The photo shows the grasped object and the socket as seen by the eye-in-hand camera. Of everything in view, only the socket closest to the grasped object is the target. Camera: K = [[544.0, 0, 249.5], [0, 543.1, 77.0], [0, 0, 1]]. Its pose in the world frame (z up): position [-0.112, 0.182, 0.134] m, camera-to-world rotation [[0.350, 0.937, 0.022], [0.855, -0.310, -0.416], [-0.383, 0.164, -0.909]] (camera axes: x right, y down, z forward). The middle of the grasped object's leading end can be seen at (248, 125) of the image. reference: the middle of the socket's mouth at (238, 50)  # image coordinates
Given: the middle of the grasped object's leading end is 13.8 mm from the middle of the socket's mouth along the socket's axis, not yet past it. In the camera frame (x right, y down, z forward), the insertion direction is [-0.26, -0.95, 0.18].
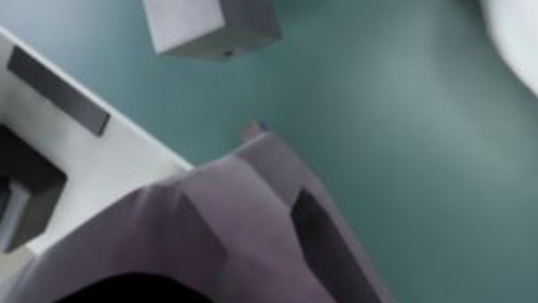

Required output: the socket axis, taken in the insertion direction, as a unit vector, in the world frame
[-0.98, 0.00, -0.22]
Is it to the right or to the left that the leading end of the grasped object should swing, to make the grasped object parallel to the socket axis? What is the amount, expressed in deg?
right, 18 degrees
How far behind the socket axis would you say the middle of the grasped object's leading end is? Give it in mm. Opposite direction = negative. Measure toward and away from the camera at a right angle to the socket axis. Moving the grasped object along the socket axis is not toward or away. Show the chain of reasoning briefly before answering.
Leading end at (248, 125), socket at (238, 50)
Gap along the axis ≈ 13.8 mm
Pushed straight in, it lands at (230, 56)
Its miss has a component of 3.5 px away from the viewer
Scale that way ≈ 1.21 px/mm
Offset = 3.5 / 1.21 = 2.9 mm
So: +2.9
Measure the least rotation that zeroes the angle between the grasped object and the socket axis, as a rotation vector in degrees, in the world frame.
[4, -2, -18]
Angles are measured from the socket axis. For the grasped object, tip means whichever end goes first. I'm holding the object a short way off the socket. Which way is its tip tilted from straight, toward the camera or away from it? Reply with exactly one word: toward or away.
away
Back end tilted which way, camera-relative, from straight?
Toward the camera.
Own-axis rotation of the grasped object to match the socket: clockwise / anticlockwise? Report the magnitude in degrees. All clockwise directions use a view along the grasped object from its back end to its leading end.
Can't tell exactly from this view: somewhere between 9 degrees clockwise and 21 degrees anticlockwise. I'd look again from closer, or from another side.
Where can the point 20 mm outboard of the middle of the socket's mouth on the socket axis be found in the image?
(266, 155)
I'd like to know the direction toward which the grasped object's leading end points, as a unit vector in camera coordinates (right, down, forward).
[-0.53, -0.80, 0.27]
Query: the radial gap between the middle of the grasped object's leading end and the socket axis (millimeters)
3.3 mm
